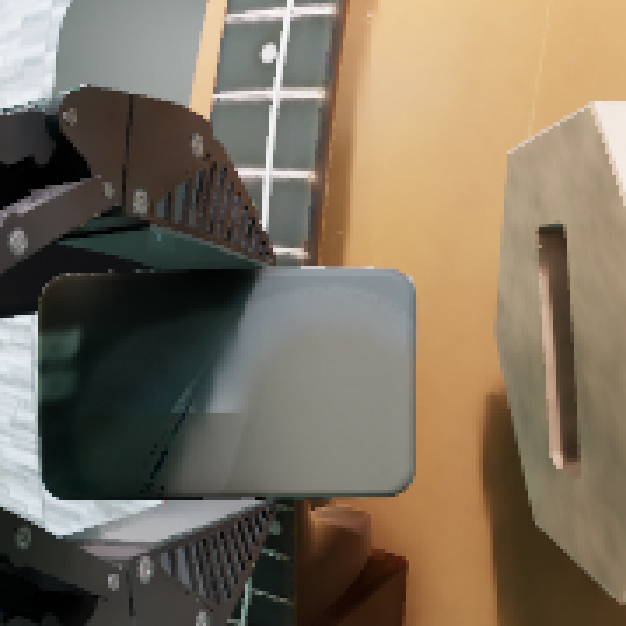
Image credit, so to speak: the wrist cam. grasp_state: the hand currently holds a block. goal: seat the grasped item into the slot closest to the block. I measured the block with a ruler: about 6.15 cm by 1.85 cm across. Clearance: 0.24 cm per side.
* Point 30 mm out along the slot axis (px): (445, 362)
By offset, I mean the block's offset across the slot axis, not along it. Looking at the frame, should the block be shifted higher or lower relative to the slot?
Higher
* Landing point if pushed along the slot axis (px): (538, 368)
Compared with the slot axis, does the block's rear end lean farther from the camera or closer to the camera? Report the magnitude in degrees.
3 degrees farther
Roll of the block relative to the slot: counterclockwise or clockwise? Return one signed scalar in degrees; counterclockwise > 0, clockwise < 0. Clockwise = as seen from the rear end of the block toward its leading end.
+7
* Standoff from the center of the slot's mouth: 35.9 mm
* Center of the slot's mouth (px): (558, 350)
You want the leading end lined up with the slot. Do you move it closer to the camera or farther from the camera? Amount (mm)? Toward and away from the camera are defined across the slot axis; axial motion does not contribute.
Can't tell exactly from this view: probably between 29.0 mm closer and 17.0 mm closer. A closer look or another angle would help.
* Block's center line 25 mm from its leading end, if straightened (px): (323, 394)
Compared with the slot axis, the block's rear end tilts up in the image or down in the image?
Up
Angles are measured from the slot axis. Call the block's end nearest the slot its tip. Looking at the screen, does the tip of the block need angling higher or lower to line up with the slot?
Higher
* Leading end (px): (414, 382)
